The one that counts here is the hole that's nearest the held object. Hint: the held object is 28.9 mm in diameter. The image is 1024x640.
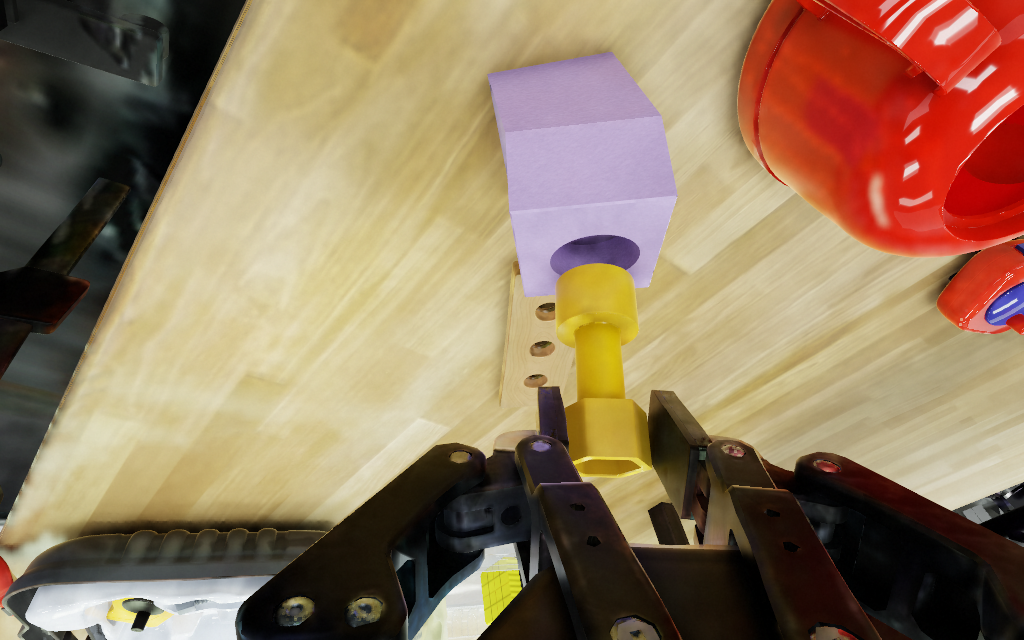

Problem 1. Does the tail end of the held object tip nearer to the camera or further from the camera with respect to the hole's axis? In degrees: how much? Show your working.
If it were straight, the held object would be seen about 64° from end-on
It's seen about 57° from end-on
Its tail end leans 64 - 57 = 7° nearer to the camera, so its leading end points further from the camera
Final answer: nearer, 7°

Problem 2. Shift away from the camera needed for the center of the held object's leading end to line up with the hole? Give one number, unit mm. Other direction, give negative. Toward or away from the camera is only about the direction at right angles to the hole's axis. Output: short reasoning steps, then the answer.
Leading end at (594, 285), hole at (594, 259)
Gap along the axis ≈ 2.1 mm
Pushed straight in, it lands at (593, 280)
Its miss has a component of 20.9 px further from the camera
Scale that way ≈ 1.32 px/mm
Offset = 20.9 / 1.32 = 15.8 mm
Final answer: -15.8

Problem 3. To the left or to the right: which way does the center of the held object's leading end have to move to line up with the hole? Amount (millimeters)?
right, 1.2 mm

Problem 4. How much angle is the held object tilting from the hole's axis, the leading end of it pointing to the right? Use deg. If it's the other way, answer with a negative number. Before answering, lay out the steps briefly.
Leading end at (594, 285)
50 mm back along its center line: (602, 417)
If it were straight, that would be at (610, 421)
The difference has a component of 7.1 px to the left
At about 3.13 px/mm, that's 7.1 / 3.13 = 2.3 mm
Its tail end leans asin(2.3 / 50) = 3° that way, so its leading end points to the right
Final answer: +3

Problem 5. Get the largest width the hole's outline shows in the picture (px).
91 px

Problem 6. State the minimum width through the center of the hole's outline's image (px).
44 px

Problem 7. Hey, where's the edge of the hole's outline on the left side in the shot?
(549, 265)

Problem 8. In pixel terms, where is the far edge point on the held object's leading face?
(596, 305)

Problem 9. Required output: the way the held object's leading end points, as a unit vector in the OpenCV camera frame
[0.03, -0.87, 0.49]

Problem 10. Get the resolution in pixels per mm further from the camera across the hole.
1.4
